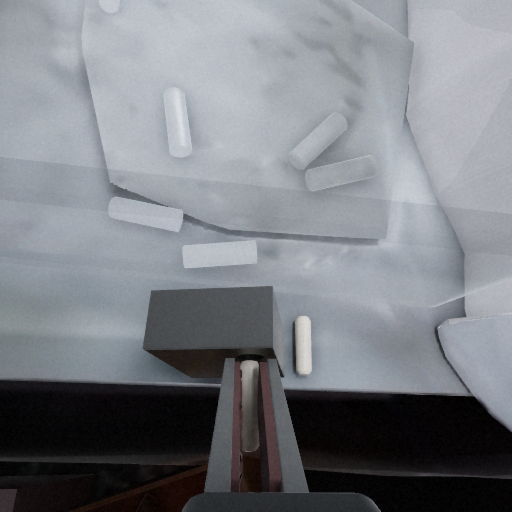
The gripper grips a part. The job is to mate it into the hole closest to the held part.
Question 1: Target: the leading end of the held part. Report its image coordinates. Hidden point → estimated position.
(249, 360)
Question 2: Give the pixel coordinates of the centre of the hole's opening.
(250, 357)
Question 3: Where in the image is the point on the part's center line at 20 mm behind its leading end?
(248, 413)
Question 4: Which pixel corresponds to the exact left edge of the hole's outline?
(237, 356)
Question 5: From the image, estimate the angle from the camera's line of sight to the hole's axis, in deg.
77.9
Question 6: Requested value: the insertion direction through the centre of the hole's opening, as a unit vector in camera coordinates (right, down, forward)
[0.01, -0.89, 0.45]
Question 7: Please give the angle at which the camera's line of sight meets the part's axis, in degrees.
77.8
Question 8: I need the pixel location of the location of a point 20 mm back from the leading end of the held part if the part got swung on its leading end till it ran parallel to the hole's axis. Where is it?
(248, 413)
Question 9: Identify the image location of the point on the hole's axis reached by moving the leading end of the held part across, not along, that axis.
(250, 361)
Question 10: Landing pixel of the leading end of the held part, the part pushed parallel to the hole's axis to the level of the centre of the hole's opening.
(249, 356)
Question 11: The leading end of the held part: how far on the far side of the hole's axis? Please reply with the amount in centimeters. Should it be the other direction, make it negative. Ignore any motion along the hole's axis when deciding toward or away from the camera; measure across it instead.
-0.18
